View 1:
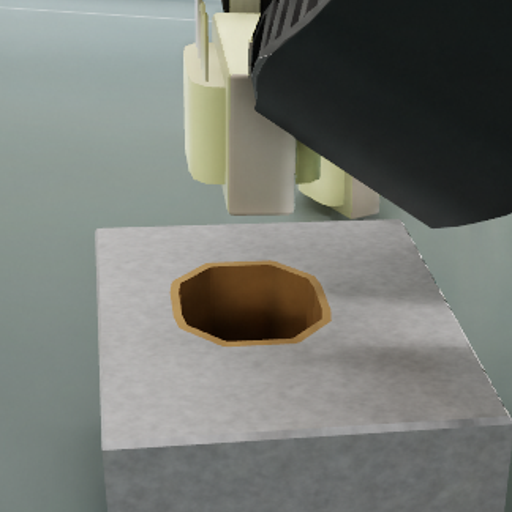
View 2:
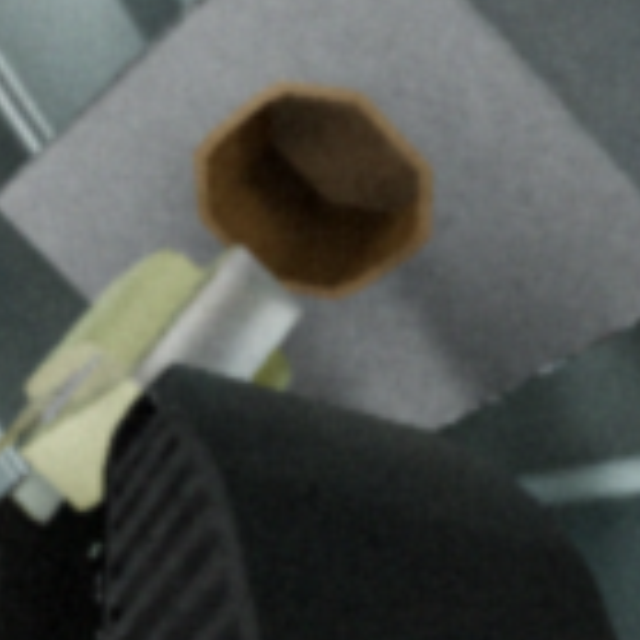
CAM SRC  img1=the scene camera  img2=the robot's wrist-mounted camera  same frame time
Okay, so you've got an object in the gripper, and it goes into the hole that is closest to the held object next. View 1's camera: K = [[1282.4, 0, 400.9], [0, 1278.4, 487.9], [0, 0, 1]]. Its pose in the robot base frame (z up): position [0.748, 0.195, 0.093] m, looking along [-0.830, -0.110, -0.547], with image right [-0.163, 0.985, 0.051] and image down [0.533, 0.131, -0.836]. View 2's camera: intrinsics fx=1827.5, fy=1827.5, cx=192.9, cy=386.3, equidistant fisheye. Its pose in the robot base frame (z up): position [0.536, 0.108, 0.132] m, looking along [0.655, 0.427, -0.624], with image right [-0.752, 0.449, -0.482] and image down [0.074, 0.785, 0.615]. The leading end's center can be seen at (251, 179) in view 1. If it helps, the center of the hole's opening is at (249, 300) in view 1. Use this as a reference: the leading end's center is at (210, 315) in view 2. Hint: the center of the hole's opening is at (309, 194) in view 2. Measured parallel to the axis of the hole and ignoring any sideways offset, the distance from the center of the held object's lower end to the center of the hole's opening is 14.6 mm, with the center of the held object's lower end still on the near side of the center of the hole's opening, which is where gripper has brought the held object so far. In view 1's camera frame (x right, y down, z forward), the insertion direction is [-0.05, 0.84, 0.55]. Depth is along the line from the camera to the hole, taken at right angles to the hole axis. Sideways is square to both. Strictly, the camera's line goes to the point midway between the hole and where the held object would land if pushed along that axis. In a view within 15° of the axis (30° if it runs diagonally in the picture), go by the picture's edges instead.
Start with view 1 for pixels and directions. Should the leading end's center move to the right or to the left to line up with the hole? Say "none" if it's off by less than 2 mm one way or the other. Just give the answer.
none
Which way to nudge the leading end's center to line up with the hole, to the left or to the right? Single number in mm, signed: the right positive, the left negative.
-0.4
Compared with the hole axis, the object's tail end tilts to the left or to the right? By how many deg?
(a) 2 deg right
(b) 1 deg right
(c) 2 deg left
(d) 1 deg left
a
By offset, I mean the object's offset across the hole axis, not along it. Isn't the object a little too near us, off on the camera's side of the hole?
Yes
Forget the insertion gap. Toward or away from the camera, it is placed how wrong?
Too much toward the camera
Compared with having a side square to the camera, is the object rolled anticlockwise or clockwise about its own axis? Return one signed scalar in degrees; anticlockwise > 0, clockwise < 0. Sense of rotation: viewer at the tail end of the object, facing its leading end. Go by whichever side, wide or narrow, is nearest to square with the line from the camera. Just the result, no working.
+7
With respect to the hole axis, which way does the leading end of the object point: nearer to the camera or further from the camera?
further
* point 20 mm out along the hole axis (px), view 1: (247, 124)
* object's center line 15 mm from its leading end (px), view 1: (254, 36)
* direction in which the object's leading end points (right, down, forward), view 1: [-0.09, 0.79, 0.61]
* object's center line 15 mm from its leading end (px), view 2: (98, 455)
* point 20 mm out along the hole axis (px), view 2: (183, 350)
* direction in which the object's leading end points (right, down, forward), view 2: [0.51, -0.66, 0.55]
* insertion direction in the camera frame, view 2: [0.48, -0.62, 0.62]
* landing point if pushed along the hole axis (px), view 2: (300, 205)
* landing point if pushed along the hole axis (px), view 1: (253, 306)
